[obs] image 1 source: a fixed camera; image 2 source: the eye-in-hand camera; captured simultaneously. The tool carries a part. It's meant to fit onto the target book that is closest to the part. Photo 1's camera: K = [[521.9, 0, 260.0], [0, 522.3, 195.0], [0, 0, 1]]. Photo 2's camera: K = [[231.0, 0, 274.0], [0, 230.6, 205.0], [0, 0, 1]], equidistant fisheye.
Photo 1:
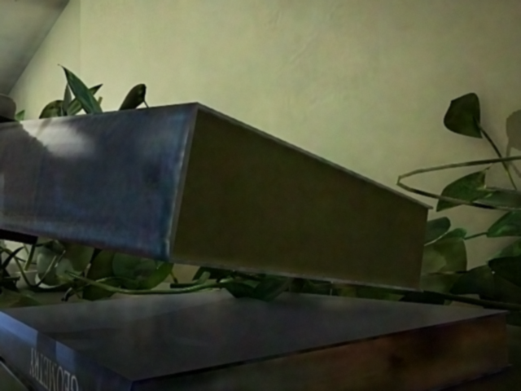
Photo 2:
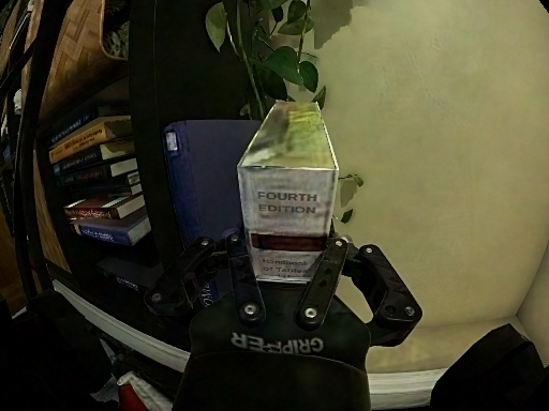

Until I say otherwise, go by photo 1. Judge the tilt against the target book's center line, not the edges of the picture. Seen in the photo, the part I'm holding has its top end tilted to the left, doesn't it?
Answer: No
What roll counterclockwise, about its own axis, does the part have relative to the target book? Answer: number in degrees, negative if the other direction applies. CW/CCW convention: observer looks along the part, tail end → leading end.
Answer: 15
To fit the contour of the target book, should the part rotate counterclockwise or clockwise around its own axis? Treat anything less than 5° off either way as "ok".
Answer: clockwise
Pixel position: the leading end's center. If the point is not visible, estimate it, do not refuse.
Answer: (169, 252)
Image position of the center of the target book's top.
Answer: (217, 310)
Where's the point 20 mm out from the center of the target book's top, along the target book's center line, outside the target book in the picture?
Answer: (216, 276)
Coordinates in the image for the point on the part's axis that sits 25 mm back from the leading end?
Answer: (176, 210)
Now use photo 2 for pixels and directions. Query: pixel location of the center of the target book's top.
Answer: (249, 221)
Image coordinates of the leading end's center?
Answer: (269, 221)
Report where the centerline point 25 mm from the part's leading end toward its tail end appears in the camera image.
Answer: (291, 222)
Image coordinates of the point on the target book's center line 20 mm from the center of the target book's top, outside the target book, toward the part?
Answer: (264, 221)
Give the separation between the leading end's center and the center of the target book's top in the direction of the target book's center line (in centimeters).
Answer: 3.56
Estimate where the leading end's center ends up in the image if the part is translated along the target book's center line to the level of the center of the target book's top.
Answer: (240, 220)
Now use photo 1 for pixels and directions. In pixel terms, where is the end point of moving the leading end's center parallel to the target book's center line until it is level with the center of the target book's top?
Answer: (170, 312)
